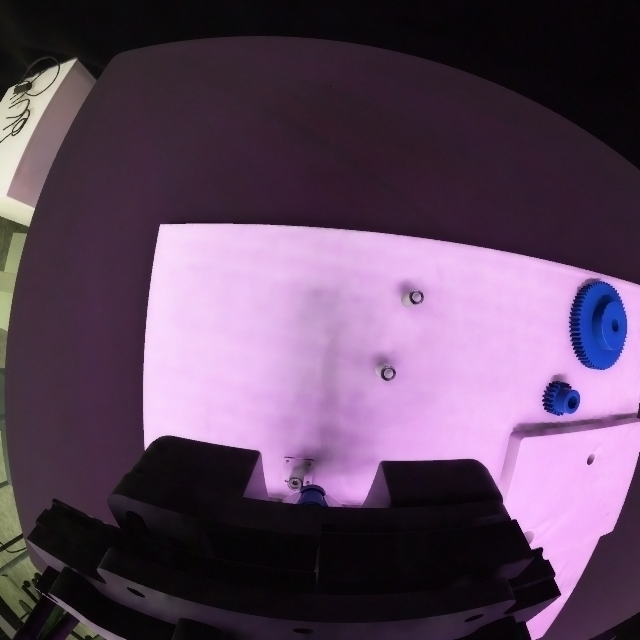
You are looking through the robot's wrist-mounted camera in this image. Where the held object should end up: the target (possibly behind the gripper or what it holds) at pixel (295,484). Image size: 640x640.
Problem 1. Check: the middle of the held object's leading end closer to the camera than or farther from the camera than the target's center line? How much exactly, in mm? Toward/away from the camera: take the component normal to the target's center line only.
farther, 3 mm

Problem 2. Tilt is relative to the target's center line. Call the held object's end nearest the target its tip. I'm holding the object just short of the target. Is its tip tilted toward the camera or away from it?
Toward the camera.

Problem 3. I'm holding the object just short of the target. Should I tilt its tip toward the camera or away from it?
Away from the camera.

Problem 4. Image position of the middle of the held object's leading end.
(312, 494)

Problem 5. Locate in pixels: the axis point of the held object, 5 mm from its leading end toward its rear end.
(312, 500)

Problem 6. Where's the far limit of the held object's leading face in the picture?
(310, 504)

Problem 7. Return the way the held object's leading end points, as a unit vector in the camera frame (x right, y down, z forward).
[0.02, -0.10, 1.00]

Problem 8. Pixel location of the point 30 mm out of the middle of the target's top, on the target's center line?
(288, 514)

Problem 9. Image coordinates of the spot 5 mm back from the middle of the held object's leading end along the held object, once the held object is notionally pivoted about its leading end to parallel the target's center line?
(312, 498)

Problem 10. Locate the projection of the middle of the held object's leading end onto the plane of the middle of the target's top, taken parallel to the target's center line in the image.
(312, 491)
